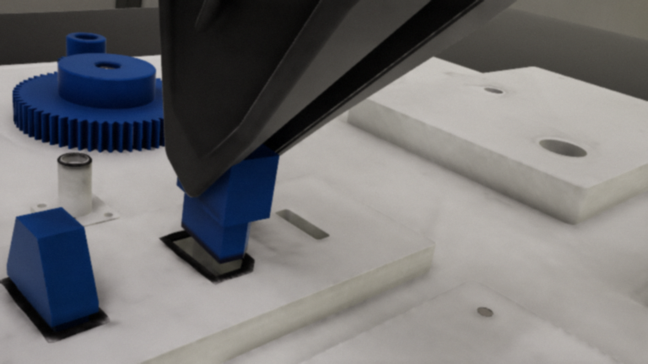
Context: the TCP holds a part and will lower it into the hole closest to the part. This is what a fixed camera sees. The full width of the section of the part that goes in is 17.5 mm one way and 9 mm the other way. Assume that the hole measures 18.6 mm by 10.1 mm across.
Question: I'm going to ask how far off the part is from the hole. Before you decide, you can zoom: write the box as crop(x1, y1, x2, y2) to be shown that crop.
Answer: crop(130, 160, 290, 320)
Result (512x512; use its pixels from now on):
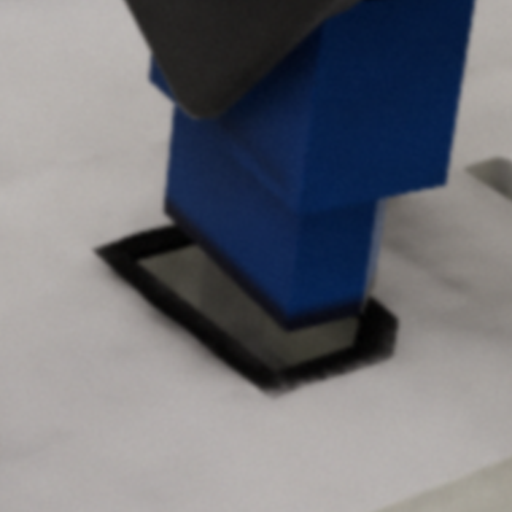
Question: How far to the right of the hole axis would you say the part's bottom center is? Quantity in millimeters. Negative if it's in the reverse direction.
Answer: 1
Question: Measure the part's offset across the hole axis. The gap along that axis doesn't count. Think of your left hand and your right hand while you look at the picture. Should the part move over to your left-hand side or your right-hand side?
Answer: It should move over to the left-hand side.
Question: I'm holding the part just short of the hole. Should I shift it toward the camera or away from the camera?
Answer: I should shift it away from the camera.
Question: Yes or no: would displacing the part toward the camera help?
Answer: No
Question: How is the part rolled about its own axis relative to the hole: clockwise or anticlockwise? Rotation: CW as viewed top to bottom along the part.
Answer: Clockwise
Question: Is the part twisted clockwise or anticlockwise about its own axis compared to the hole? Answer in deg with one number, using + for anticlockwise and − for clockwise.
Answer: -5
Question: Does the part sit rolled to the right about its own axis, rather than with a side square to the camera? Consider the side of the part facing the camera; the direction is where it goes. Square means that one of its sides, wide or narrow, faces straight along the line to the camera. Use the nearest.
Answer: Yes
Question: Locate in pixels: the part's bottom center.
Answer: (278, 257)
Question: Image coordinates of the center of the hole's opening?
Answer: (257, 293)
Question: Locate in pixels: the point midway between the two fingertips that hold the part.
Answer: (226, 20)
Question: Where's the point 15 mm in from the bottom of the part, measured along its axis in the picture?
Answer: (302, 67)
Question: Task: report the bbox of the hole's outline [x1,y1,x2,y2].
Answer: [128, 235, 360, 366]
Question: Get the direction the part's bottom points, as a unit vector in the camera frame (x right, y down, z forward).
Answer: [-0.17, 0.90, 0.40]
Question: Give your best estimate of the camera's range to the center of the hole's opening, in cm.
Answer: 16.0 cm
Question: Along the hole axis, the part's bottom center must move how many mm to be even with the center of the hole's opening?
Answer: 4 mm
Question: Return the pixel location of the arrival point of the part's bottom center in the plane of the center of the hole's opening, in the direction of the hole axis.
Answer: (273, 307)
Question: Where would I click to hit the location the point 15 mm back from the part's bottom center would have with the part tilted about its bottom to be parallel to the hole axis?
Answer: (295, 65)
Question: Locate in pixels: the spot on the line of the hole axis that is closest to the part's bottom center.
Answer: (261, 244)
